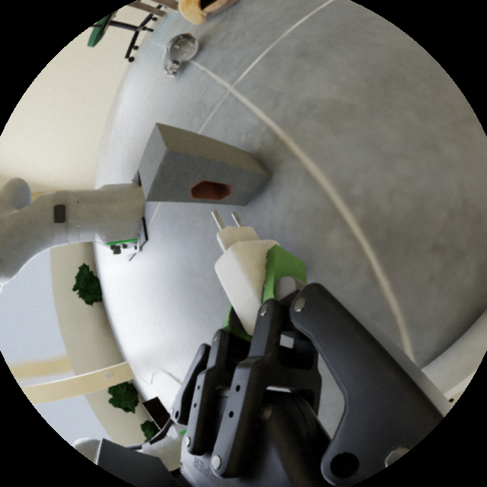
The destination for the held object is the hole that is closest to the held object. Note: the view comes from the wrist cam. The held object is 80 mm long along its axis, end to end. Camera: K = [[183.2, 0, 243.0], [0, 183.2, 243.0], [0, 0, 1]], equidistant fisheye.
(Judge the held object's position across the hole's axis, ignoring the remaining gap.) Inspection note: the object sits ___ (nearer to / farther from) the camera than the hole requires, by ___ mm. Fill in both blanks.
Farther from, 13.6 mm
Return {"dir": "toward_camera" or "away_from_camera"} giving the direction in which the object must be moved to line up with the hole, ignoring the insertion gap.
{"dir": "toward_camera"}
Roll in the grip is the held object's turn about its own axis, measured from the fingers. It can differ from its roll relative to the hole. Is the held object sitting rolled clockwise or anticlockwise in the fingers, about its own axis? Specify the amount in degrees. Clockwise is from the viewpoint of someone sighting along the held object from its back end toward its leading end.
0 degrees
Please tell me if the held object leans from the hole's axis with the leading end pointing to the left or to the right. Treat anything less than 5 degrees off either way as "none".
none
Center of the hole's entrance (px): (212, 191)
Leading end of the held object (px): (224, 212)
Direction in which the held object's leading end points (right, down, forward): [-0.46, -0.81, 0.37]
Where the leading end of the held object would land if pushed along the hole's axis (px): (217, 201)
